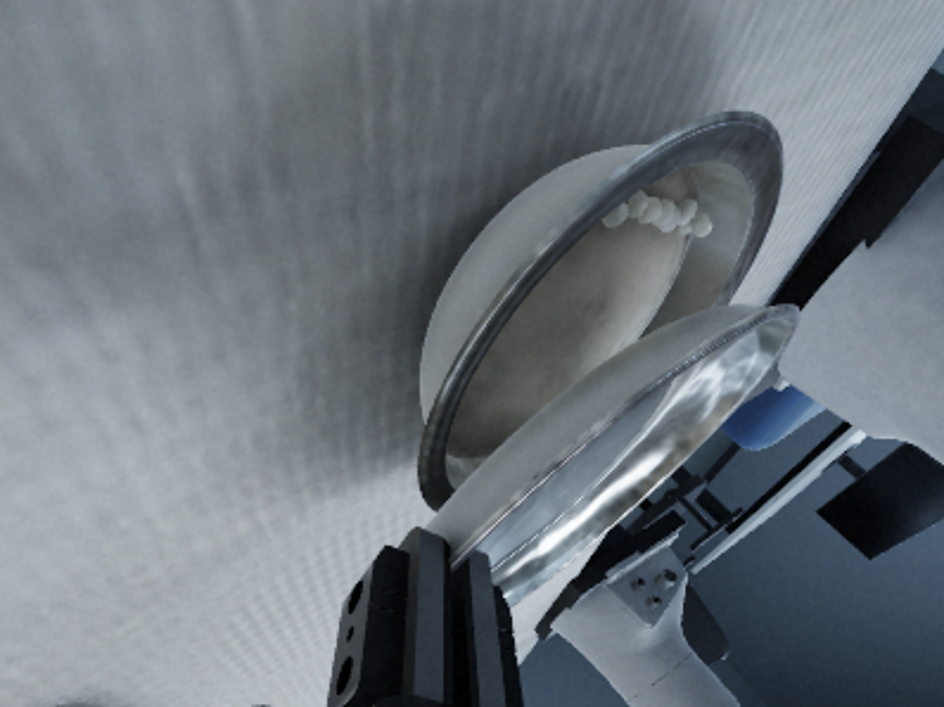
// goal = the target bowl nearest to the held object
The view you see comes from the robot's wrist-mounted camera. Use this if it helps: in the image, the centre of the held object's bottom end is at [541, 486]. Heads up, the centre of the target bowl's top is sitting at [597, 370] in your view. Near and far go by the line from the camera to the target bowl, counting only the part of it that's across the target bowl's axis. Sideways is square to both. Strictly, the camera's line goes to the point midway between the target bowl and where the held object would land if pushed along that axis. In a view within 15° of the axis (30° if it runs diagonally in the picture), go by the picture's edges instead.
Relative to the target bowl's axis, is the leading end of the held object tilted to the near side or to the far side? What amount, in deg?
5° to the near side

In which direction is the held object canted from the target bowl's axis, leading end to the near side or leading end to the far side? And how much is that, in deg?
5° to the near side

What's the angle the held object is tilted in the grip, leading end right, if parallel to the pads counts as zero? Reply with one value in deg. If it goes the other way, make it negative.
-43

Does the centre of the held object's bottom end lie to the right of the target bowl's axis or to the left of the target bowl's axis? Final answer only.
left

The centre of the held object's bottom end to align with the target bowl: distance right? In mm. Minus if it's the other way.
35.1
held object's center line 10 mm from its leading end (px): [564, 511]
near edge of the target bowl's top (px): [530, 259]
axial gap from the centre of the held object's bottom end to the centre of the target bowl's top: 21.8 mm
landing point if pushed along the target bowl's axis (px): [496, 436]
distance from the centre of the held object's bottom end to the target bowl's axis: 40.5 mm
